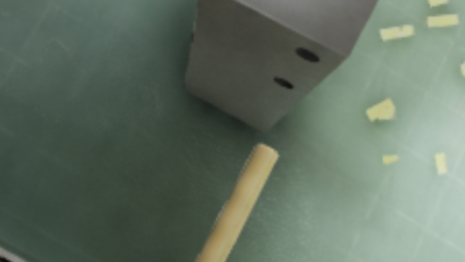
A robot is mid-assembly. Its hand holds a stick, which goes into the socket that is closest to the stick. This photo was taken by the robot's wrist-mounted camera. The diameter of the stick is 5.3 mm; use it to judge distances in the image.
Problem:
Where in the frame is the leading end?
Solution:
[267, 148]
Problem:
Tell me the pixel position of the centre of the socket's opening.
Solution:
[307, 55]
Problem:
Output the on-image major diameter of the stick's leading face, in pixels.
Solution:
25 px
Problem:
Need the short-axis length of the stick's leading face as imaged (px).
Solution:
6 px
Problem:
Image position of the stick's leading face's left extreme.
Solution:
[256, 143]
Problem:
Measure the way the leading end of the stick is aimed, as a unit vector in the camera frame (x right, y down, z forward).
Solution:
[0.48, -0.86, 0.17]
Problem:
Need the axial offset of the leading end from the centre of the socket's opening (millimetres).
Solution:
26.0 mm
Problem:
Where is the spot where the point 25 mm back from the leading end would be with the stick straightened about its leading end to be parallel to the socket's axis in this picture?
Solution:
[212, 253]
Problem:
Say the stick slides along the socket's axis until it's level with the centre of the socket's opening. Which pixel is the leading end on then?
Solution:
[322, 46]
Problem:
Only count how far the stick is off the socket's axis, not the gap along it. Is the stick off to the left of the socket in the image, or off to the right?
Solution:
It's off to the right.
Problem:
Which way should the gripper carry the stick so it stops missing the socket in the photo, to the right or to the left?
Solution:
It should carry it to the left.
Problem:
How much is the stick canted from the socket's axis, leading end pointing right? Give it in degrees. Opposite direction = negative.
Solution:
-1
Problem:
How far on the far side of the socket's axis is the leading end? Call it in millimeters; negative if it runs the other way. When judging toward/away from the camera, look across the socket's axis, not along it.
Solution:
-8.4
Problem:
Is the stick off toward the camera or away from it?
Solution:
toward
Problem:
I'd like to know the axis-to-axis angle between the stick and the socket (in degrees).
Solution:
1°
